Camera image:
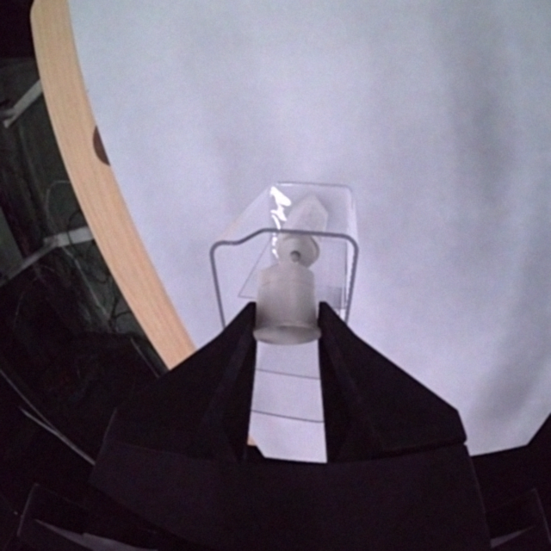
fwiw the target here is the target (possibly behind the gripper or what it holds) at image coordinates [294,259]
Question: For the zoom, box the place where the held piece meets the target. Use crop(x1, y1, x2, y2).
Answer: crop(240, 230, 360, 350)
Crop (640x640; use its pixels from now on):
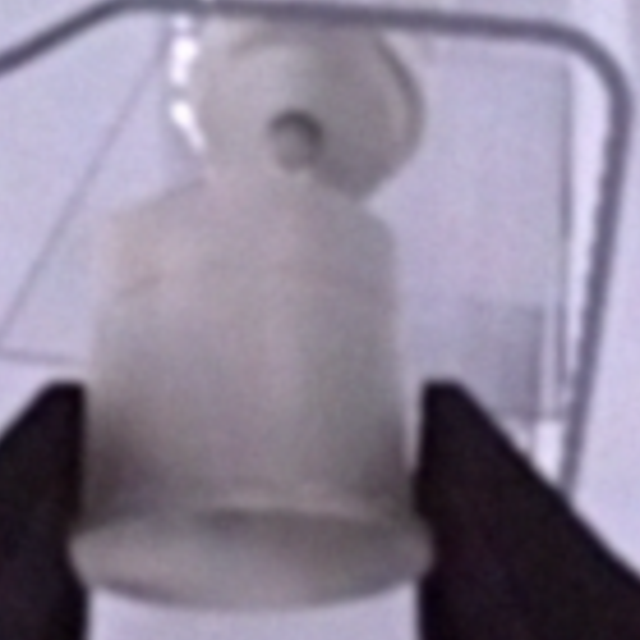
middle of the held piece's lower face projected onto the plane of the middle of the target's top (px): (293,125)
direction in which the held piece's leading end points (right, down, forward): [0.02, -0.87, 0.49]
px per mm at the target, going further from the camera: 9.2
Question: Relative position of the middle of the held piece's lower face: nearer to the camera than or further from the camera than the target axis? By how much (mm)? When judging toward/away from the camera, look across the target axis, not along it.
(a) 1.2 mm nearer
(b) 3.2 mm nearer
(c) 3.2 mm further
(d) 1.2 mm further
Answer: b
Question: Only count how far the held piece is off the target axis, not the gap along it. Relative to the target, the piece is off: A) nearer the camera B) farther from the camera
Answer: A
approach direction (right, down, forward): [0.23, -0.53, 0.82]
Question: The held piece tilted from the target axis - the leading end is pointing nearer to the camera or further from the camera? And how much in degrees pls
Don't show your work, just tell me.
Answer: nearer, 25°
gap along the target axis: 21.4 mm
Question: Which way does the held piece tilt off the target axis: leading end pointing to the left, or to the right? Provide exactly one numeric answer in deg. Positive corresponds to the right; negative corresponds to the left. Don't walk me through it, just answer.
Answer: -18
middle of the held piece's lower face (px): (247,250)
